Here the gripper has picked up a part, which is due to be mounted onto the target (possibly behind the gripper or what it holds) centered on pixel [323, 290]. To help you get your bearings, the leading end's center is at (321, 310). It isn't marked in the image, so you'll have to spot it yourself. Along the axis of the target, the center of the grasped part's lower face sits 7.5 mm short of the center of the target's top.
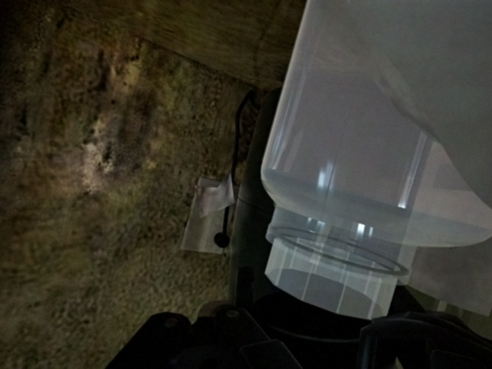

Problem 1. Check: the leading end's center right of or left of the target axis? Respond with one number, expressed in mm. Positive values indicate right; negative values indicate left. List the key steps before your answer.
Leading end at (321, 310), target at (323, 290)
Gap along the axis ≈ 7.5 mm
Pushed straight on, it lands at (326, 292)
Its miss has a component of 3.6 px right
Scale that way ≈ 2.63 px/mm
Offset = 3.6 / 2.63 = 1.4 mm
Final answer: 1.4

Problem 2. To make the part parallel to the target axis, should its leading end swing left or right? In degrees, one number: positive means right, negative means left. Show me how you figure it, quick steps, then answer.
Leading end at (321, 310)
10 mm back along its center line: (320, 336)
If it were straight, that would be at (314, 335)
The difference has a component of 6.4 px right
At about 2.66 px/mm, that's 6.4 / 2.66 = 2.4 mm
Its rear end leans asin(2.4 / 10) = 14° that way, so its leading end points left
Final answer: 14

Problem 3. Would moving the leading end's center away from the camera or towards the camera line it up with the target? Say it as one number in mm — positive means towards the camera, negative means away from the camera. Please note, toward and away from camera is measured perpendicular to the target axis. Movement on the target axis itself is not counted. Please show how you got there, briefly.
Leading end at (321, 310), target at (323, 290)
Gap along the axis ≈ 7.5 mm
Pushed straight on, it lands at (326, 292)
Its miss has a component of 1.6 px towards the camera
Scale that way ≈ 0.64 px/mm
Offset = 1.6 / 0.64 = 2.5 mm
Final answer: -2.5
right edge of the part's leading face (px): (397, 320)
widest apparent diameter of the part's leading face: 146 px
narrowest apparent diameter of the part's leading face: 51 px
